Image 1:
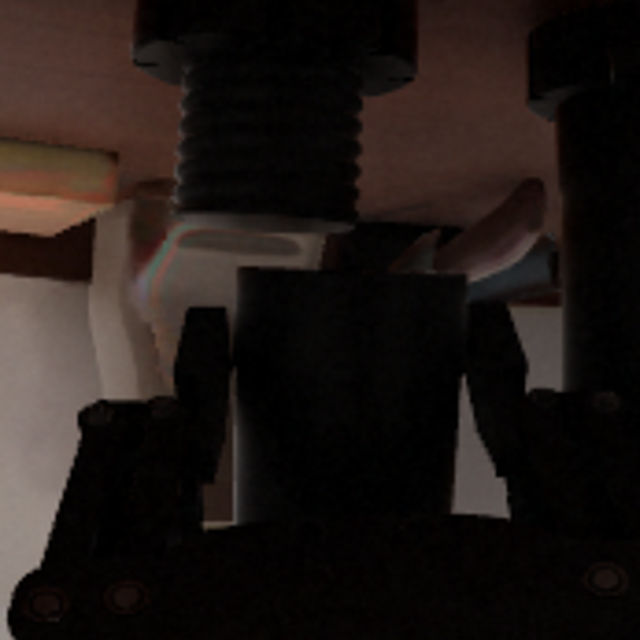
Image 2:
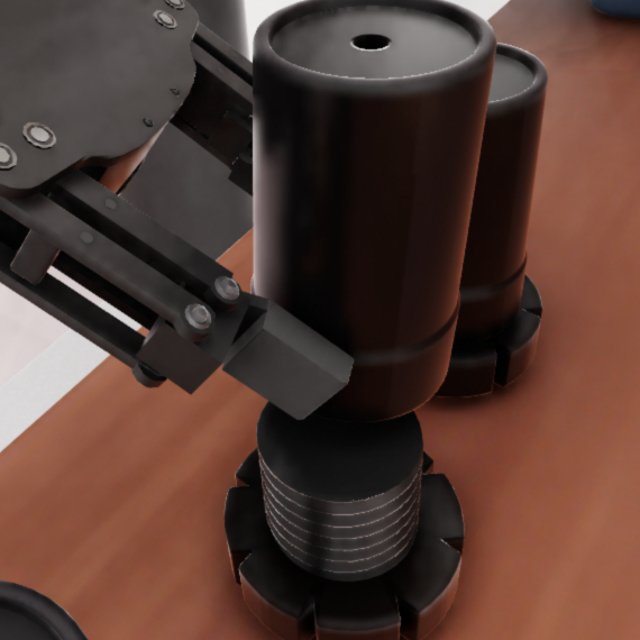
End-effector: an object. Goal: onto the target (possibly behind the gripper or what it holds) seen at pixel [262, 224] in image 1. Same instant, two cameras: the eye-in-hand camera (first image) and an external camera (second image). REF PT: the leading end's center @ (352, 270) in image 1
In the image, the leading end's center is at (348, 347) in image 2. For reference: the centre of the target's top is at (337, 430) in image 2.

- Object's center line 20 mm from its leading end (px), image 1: (348, 376)
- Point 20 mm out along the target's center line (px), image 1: (257, 330)
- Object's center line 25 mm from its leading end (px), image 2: (354, 262)
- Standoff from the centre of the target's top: 8.0 mm
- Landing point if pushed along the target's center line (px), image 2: (348, 372)
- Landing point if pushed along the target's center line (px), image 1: (353, 228)
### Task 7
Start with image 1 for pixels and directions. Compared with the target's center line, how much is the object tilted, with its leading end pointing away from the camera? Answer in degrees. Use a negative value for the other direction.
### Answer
-3
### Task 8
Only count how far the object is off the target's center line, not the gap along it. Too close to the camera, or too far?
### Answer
Too close.
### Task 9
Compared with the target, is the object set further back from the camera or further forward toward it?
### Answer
Further forward
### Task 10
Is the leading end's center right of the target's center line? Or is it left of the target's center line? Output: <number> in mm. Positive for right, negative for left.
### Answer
+17.1
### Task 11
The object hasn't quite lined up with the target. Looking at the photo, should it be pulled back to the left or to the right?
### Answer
It should be pulled back to the left.
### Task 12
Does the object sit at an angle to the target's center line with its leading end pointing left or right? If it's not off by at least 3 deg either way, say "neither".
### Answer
neither
